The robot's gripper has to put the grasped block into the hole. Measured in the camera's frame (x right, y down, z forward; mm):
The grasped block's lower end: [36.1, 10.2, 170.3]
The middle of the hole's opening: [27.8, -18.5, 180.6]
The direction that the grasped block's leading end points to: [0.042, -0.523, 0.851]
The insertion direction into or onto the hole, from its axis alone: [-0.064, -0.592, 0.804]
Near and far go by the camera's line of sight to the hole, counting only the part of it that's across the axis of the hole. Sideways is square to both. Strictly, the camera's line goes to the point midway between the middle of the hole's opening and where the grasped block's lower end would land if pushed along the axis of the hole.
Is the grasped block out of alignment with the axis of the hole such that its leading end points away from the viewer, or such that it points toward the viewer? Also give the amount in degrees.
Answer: 6.8 deg away
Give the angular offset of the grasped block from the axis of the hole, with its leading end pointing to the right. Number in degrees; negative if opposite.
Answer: 3.8
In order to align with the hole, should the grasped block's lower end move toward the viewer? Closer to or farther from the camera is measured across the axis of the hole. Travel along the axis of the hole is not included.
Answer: yes
